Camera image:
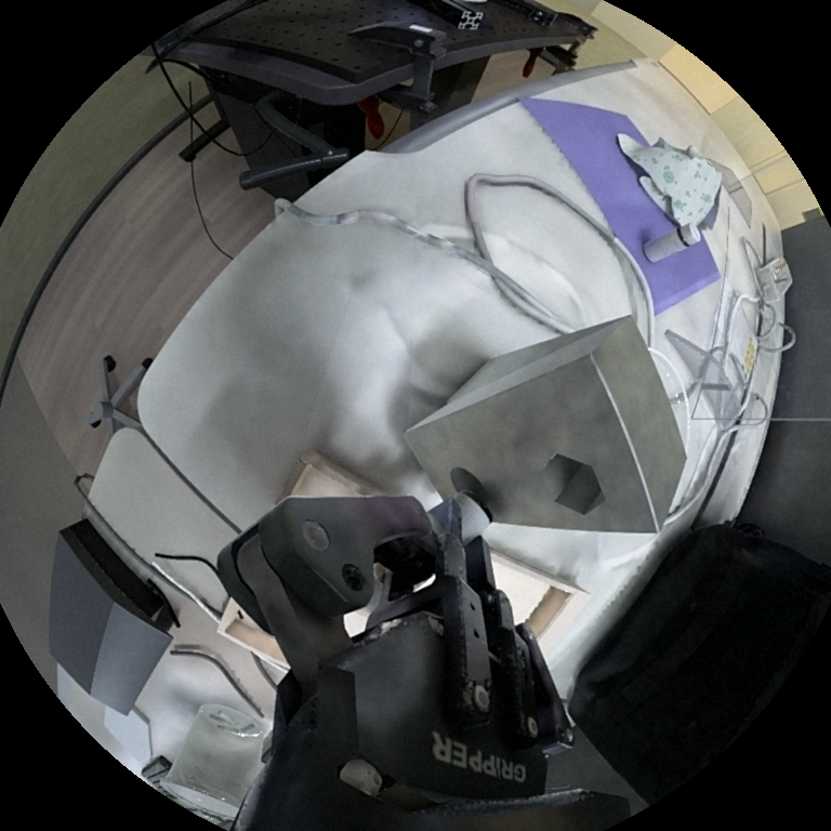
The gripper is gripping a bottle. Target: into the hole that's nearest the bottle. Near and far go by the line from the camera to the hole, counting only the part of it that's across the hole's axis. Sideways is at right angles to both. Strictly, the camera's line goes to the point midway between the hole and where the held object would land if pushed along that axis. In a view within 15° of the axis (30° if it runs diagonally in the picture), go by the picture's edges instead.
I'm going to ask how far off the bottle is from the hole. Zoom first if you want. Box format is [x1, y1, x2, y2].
[320, 410, 560, 650]
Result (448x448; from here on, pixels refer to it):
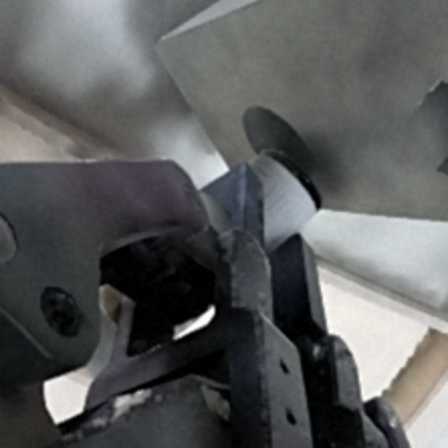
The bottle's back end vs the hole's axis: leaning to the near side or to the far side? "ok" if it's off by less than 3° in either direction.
far side
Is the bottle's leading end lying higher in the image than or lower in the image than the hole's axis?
lower
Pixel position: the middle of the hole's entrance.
[277, 147]
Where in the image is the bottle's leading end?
[295, 176]
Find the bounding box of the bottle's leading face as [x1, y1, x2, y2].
[267, 146, 325, 206]
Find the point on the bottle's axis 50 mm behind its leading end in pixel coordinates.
[160, 295]
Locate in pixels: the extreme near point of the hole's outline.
[295, 130]
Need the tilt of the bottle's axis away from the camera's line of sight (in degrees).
74°
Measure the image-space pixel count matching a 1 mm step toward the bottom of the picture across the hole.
3.4
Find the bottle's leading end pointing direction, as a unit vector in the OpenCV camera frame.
[0.76, -0.57, 0.31]
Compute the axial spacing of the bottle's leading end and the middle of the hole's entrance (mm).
3.3 mm
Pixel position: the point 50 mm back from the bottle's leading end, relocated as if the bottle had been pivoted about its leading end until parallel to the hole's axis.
[159, 290]
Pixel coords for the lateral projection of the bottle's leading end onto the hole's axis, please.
[270, 154]
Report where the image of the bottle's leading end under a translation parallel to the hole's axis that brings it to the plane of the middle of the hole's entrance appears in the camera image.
[303, 169]
